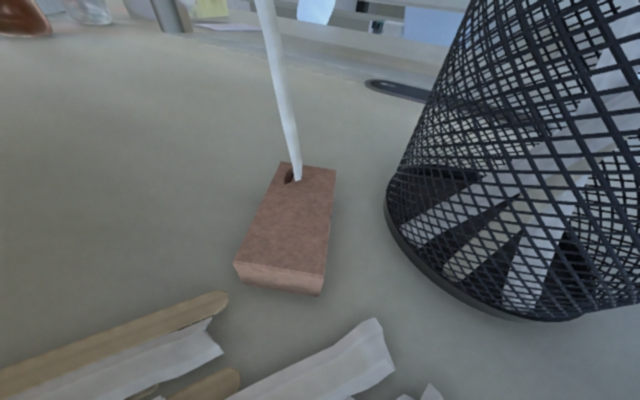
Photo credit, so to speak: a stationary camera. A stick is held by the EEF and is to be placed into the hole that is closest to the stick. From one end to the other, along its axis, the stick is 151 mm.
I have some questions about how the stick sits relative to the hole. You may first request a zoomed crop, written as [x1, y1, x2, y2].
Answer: [240, 70, 400, 230]
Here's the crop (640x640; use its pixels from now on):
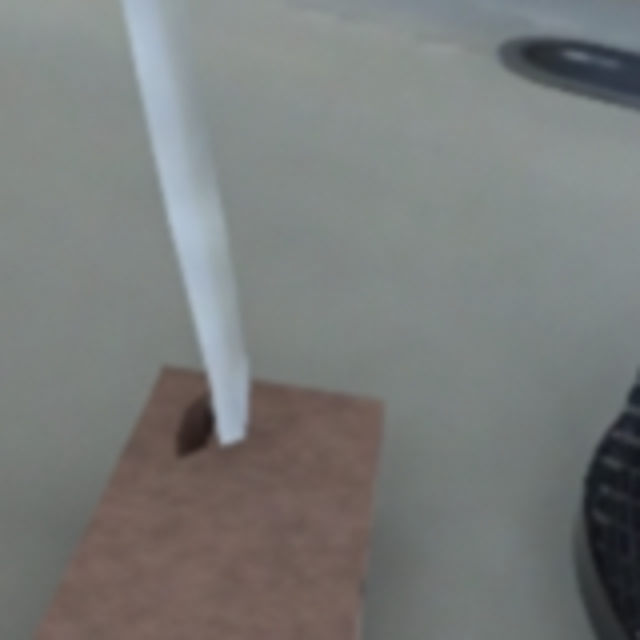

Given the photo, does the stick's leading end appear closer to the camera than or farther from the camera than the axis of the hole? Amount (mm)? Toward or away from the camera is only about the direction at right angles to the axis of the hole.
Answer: 2 mm closer

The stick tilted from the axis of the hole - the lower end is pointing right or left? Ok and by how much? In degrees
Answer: 10° right

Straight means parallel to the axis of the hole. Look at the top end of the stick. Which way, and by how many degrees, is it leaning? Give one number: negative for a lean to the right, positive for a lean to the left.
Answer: +10°

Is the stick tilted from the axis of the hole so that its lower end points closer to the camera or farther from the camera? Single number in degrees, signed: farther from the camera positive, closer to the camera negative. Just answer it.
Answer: 1
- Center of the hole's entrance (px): (197, 424)
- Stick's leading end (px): (238, 417)
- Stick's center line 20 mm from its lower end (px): (200, 237)
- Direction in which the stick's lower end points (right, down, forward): [0.08, 0.66, 0.75]
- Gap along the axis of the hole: 2 mm
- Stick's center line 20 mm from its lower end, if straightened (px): (242, 234)
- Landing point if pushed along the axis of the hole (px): (238, 435)
